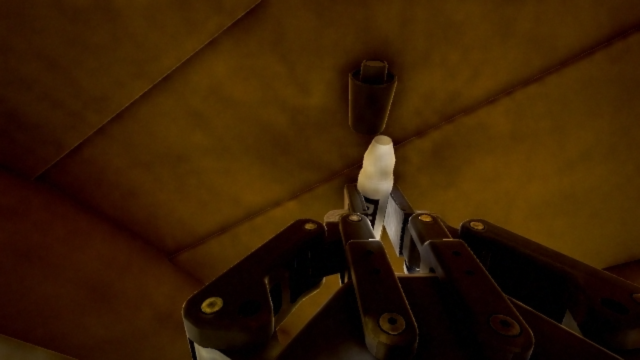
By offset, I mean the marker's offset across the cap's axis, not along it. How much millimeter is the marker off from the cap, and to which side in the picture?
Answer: 7.9 mm to the right
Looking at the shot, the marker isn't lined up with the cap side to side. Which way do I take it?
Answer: Left
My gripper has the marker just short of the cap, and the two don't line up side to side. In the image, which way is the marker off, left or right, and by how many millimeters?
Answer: Right, 7.9 mm
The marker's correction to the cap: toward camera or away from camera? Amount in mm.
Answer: Away from camera, 1.9 mm.
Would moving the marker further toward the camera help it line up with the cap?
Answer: No
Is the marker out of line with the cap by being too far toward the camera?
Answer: Yes
